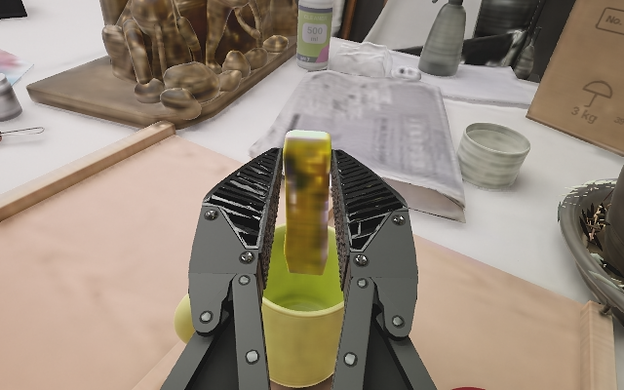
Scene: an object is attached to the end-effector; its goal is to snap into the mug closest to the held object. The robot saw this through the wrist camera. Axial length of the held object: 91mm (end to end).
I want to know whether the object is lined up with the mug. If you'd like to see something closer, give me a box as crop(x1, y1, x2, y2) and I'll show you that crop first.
crop(170, 80, 460, 370)
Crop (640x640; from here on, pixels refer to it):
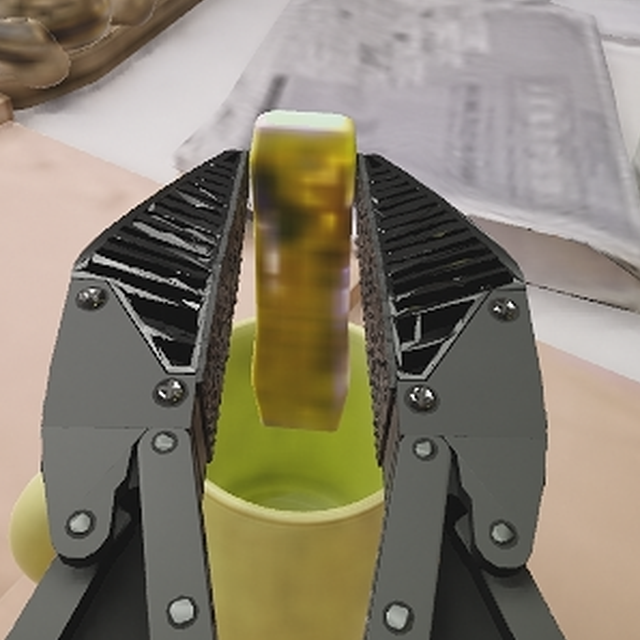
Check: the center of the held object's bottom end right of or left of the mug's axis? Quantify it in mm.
right, 1.0 mm
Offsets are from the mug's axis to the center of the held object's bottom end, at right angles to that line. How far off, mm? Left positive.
-1.0 mm
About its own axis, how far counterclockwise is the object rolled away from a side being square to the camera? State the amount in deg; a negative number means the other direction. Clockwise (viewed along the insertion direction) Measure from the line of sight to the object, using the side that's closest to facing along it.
-6
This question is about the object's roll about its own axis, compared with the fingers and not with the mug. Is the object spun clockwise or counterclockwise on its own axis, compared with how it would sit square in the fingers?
clockwise
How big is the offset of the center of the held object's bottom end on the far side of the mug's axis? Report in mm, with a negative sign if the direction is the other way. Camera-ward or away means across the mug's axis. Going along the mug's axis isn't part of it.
-8.9
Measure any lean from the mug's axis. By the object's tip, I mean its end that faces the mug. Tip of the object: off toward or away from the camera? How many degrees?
Toward, 4°
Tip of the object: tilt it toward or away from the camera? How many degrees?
Away, 4°
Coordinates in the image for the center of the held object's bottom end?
(300, 420)
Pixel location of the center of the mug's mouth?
(298, 402)
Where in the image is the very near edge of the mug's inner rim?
(289, 510)
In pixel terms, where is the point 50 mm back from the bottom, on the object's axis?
(301, 278)
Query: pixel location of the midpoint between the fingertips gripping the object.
(302, 162)
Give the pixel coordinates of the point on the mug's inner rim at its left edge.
(174, 391)
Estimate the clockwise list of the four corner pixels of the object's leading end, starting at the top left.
(264, 406), (341, 412), (339, 435), (259, 428)
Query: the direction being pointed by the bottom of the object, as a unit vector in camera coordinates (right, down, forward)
[-0.01, 0.82, 0.57]
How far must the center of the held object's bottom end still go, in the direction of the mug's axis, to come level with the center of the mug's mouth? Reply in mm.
2.4 mm
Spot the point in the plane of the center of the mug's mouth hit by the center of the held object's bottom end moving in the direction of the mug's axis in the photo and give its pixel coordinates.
(300, 426)
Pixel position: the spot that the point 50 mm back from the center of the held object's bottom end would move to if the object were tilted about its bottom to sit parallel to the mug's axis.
(312, 286)
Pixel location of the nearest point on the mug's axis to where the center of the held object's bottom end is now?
(299, 396)
